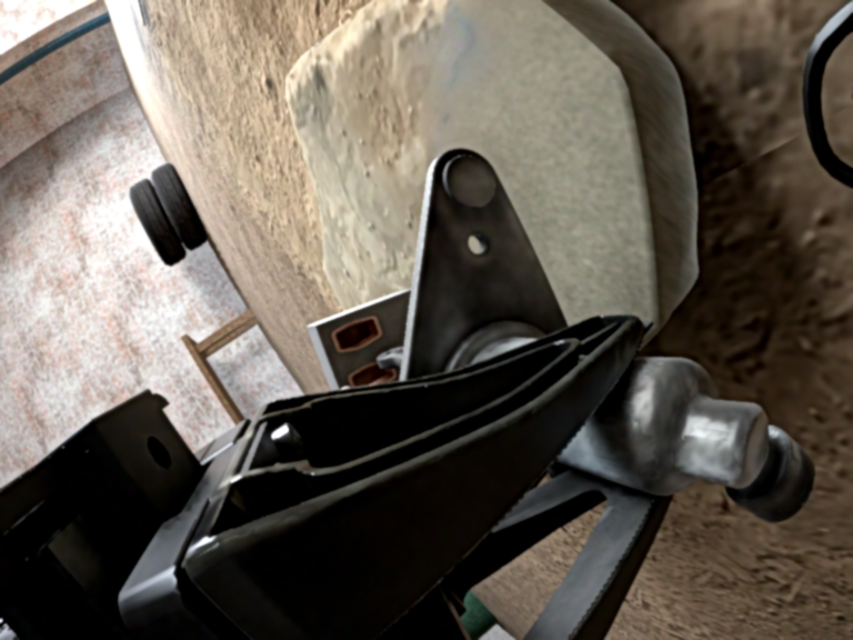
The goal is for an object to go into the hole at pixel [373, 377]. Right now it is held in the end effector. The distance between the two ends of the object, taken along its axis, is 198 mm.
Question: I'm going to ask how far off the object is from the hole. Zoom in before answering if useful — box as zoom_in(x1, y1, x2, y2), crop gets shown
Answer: zoom_in(330, 320, 460, 450)
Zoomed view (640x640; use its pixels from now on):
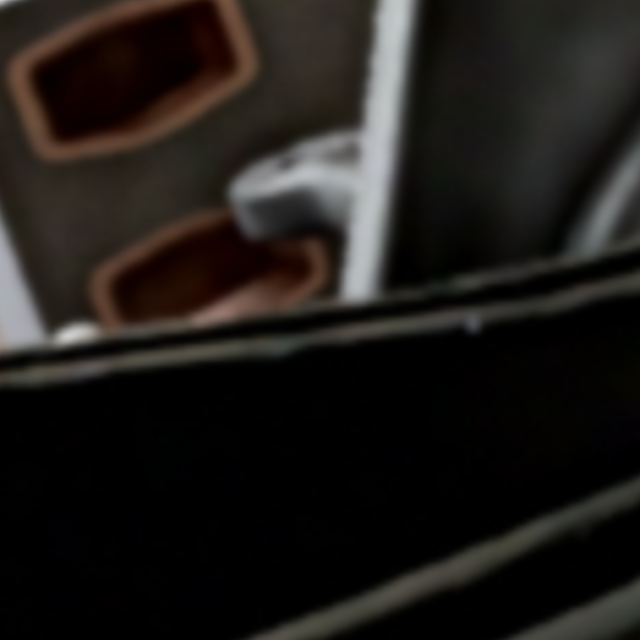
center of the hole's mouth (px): (213, 280)
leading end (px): (294, 177)
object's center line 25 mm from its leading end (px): (371, 190)
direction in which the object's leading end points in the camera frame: [-0.38, 0.03, 0.92]
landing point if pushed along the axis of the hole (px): (258, 172)
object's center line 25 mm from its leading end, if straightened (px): (384, 188)
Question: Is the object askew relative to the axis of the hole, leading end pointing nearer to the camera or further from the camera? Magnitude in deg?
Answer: further, 3°
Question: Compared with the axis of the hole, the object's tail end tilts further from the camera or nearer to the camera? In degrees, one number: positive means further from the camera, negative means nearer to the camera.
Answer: -3
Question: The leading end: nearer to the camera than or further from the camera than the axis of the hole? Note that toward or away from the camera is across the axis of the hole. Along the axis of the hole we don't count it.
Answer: further
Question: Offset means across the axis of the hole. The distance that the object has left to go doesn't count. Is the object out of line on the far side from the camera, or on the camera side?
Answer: On the far side from the camera, 2.8 mm.
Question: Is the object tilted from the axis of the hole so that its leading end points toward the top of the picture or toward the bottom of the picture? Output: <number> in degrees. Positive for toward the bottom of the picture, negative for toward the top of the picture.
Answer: -1
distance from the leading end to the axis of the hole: 13.4 mm
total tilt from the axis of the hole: 3°
